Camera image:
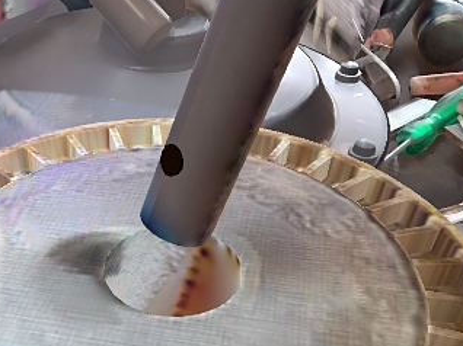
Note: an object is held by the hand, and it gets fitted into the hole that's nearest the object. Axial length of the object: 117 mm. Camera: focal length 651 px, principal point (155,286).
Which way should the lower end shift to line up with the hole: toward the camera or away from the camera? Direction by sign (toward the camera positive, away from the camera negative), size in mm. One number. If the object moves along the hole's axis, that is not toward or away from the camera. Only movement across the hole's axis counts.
-0.1
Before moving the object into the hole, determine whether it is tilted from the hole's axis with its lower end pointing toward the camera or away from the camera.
toward
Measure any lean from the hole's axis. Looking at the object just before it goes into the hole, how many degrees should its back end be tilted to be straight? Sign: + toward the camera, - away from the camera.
+8°
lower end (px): (174,226)
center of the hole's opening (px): (172,268)
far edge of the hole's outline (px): (174,227)
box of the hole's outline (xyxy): [103, 227, 242, 317]
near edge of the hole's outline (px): (171,317)
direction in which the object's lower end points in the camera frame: [-0.32, 0.77, 0.54]
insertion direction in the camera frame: [-0.01, 0.74, 0.67]
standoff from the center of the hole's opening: 10.4 mm
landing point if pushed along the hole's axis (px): (173,268)
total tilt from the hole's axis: 19°
